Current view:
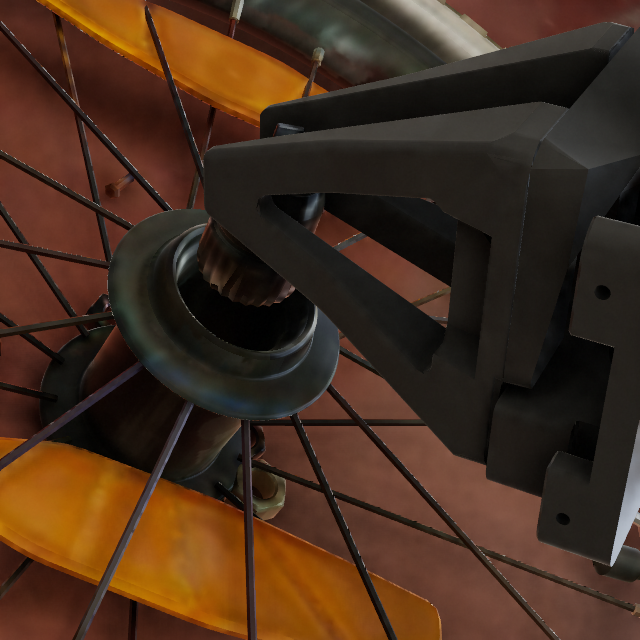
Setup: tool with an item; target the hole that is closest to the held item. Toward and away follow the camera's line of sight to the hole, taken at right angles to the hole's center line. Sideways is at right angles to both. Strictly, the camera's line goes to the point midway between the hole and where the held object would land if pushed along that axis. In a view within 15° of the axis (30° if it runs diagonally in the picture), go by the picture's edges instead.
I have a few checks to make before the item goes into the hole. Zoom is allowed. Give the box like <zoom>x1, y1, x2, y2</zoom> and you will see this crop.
<zoom>100, 80, 430, 410</zoom>
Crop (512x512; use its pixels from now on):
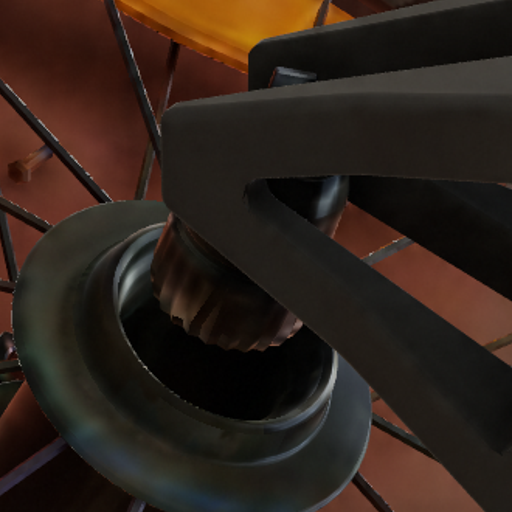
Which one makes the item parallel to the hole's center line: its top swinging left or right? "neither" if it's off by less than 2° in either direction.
Right
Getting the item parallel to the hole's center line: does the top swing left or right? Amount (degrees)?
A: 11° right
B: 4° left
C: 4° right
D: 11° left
A
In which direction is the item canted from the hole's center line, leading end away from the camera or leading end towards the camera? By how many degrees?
4° towards
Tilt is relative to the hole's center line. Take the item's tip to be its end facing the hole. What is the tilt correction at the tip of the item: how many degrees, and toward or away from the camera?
4° away from the camera
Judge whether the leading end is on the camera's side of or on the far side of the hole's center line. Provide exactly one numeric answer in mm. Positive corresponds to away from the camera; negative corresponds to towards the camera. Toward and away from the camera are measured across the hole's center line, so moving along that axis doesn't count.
-2.7
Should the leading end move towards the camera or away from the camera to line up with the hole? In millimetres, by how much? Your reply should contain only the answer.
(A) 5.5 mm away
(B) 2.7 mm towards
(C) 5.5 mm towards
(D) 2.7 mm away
D
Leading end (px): (224, 300)
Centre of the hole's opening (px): (224, 321)
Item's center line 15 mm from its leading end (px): (255, 224)
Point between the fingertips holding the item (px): (210, 119)
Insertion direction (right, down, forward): [-0.46, 0.55, 0.69]
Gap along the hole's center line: 6.1 mm
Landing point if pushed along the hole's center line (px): (206, 324)
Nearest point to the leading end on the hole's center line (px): (242, 298)
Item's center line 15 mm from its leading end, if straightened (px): (269, 238)
